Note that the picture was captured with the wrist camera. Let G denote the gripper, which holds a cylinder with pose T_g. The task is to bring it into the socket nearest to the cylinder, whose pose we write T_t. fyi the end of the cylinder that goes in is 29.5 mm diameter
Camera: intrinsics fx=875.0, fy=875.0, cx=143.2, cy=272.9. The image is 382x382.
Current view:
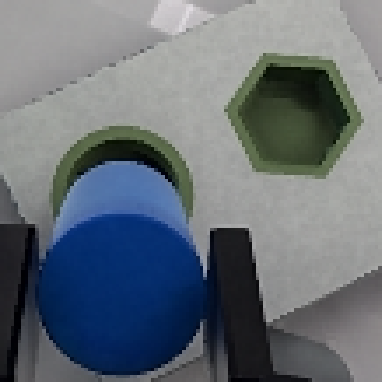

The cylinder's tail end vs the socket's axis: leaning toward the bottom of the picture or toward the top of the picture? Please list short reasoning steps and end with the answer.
Bottom at [122, 222]
50 mm back along its center line: [120, 282]
If it were straight, that would be at [124, 184]
The difference has a component of 96.2 px toward the bottom of the picture
At about 5.49 px/mm, that's 96.2 / 5.49 = 17.5 mm
Its tail end leans asin(17.5 / 50) = 20° that way, so its bottom points toward the top of the picture
Answer: down

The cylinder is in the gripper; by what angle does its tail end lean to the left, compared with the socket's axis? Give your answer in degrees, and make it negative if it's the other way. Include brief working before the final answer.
Bottom at [122, 222]
50 mm back along its center line: [120, 282]
If it were straight, that would be at [124, 184]
The difference has a component of 3.6 px to the left
At about 5.53 px/mm, that's 3.6 / 5.53 = 0.7 mm
Its tail end leans asin(0.7 / 50) = 1° that way, so its bottom points to the right
Answer: 1

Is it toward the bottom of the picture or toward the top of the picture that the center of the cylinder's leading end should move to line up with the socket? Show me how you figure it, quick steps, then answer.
Bottom at [122, 222], socket at [122, 196]
Gap along the axis ≈ 17.0 mm
Pushed straight in, it lands at [121, 231]
Its miss has a component of 35.6 px toward the bottom of the picture
Scale that way ≈ 3.86 px/mm
Offset = 35.6 / 3.86 = 9.2 mm
Answer: up

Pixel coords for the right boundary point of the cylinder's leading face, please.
[184, 223]

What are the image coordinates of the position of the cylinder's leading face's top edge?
[122, 160]

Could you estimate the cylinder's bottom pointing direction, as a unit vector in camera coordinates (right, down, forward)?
[-0.02, -0.27, 0.96]

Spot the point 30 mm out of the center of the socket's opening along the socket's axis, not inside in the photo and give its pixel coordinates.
[123, 173]

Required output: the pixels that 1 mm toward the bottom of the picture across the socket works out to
3.8

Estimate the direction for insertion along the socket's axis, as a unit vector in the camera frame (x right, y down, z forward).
[-0.03, 0.08, 1.00]
